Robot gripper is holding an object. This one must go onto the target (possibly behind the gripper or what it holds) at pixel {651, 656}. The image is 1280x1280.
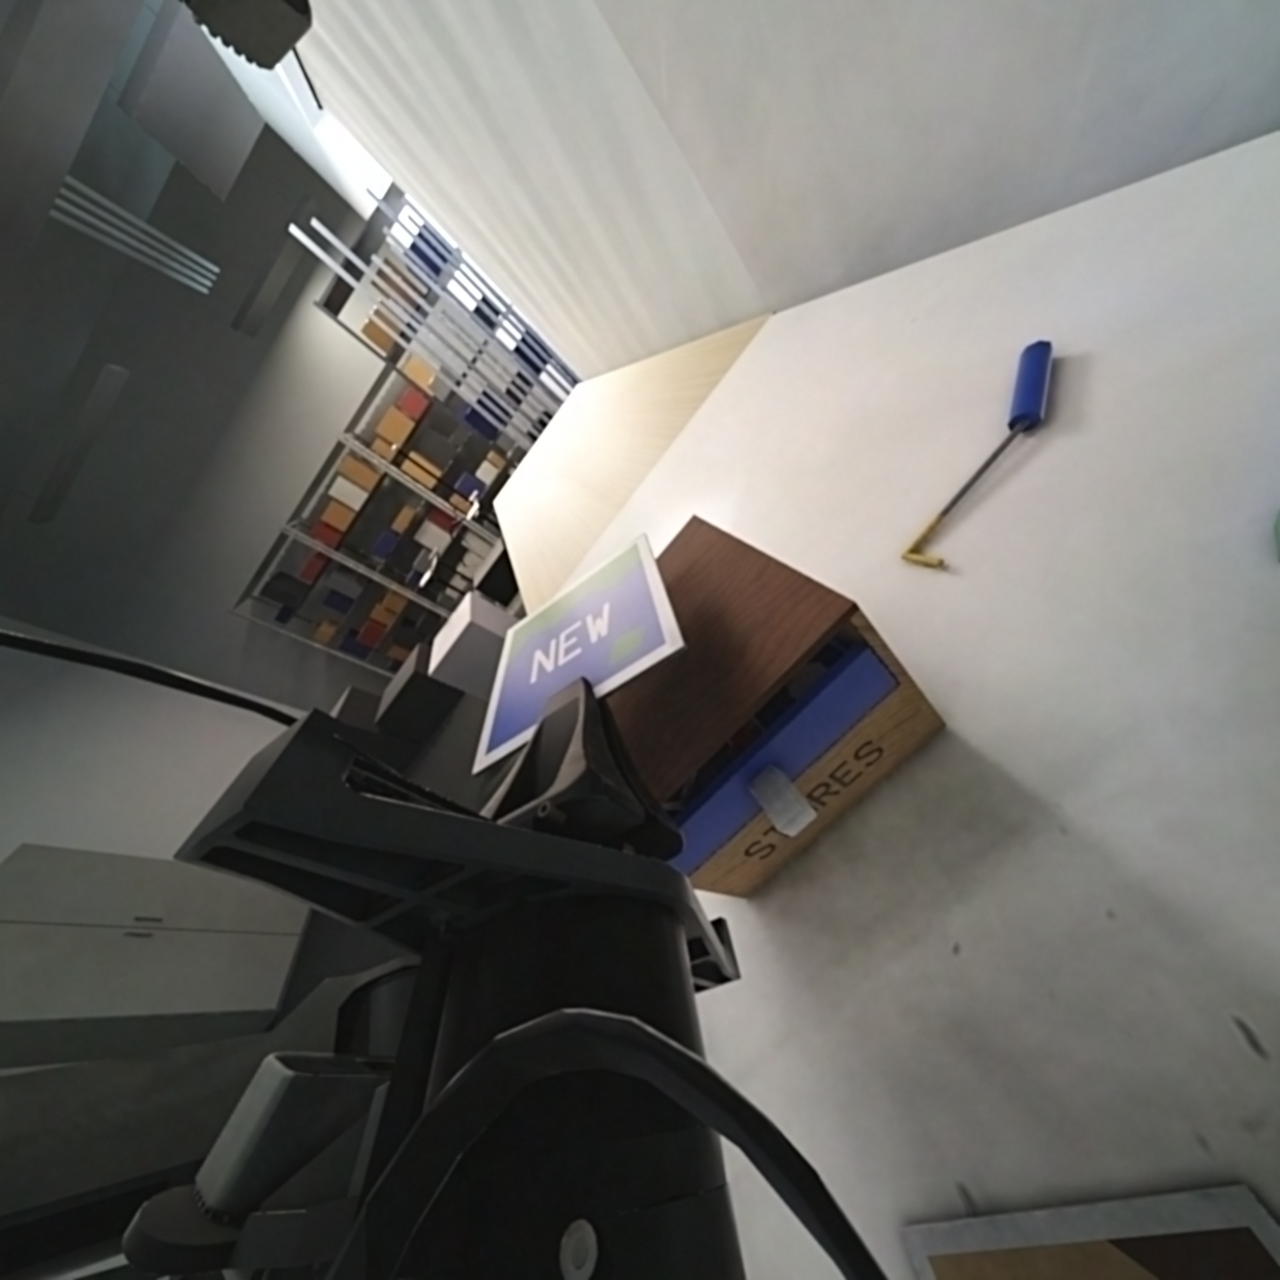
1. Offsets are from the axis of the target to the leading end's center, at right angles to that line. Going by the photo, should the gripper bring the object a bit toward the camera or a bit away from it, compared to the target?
A bit toward the camera, 7 mm.
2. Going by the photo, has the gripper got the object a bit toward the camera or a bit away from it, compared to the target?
A bit away from the camera, 7 mm.
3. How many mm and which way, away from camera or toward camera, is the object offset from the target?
7 mm away from the camera.
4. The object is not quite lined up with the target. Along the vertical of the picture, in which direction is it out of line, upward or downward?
Downward
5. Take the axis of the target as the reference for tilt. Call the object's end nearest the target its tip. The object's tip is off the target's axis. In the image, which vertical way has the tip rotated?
Down
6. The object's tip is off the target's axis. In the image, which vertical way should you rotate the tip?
Up
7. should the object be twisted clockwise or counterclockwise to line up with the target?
counterclockwise
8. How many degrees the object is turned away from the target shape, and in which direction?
12° clockwise
